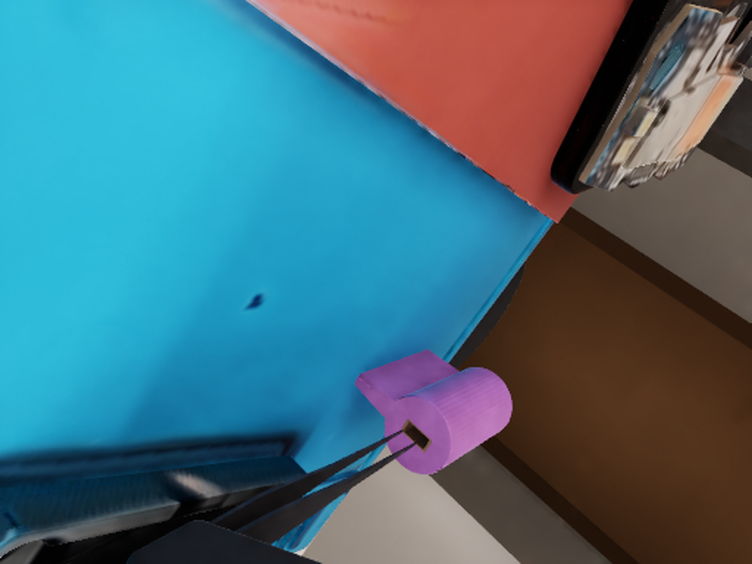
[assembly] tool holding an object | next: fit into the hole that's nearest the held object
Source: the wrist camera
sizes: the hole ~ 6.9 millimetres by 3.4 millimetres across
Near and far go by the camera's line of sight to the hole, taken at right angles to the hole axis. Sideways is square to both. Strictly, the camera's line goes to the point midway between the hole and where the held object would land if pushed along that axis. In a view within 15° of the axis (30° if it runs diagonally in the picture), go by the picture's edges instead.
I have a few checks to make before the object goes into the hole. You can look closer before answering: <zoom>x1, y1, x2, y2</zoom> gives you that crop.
<zoom>320, 360, 470, 510</zoom>
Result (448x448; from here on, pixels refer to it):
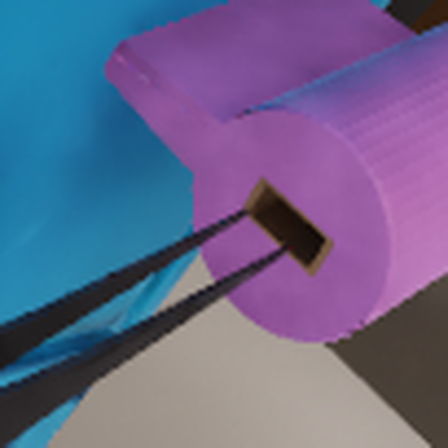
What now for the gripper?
Tilt the object's tail end 4° towards the camera, pivoting on its leading end. Roll it 6° clockwise, as seen from its tail end. Move the object 1 mm away from the camera. Then slide it straight in.
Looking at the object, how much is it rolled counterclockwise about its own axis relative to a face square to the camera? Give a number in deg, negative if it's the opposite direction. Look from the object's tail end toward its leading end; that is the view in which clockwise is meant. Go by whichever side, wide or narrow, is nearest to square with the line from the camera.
+30
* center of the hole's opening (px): (287, 226)
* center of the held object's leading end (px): (268, 229)
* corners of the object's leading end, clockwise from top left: (245, 206), (294, 245), (291, 252), (242, 214)
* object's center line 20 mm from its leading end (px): (109, 322)
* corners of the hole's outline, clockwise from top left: (266, 183), (326, 239), (308, 269), (248, 213)
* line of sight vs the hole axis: 38°
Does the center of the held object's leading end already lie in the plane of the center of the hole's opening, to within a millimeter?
no
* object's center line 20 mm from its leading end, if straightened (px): (118, 309)
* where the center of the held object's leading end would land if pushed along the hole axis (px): (288, 218)
